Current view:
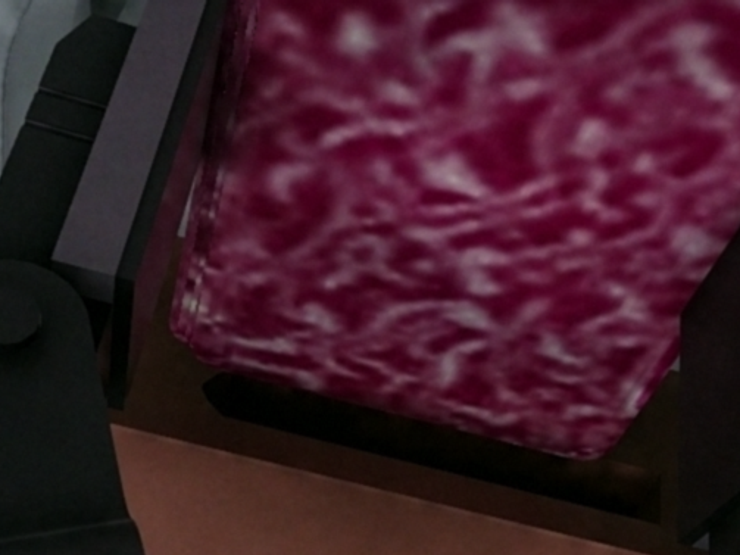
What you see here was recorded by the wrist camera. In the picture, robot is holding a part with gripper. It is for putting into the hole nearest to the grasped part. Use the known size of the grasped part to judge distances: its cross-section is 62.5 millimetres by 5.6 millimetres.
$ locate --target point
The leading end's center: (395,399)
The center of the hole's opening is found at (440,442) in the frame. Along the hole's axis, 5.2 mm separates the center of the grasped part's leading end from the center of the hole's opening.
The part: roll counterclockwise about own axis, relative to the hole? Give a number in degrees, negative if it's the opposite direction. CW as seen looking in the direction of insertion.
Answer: +2

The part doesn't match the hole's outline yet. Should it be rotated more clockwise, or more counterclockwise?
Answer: It should be rotated more clockwise.

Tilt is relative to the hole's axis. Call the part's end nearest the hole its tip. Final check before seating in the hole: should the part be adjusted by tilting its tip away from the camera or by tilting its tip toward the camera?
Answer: It should be adjusted by tilting its tip 6° toward the camera.

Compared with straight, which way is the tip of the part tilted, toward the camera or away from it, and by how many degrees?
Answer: Away from the camera, 6°

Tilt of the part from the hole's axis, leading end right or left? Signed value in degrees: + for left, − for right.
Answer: +2

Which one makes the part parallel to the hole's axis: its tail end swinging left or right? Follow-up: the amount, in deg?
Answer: left, 2 degrees
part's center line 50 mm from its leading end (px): (518,108)
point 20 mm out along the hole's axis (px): (483,339)
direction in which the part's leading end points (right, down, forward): [-0.29, 0.58, 0.76]
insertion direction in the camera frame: [-0.28, 0.67, 0.69]
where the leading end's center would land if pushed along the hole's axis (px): (386,424)
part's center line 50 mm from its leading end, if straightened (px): (512,76)
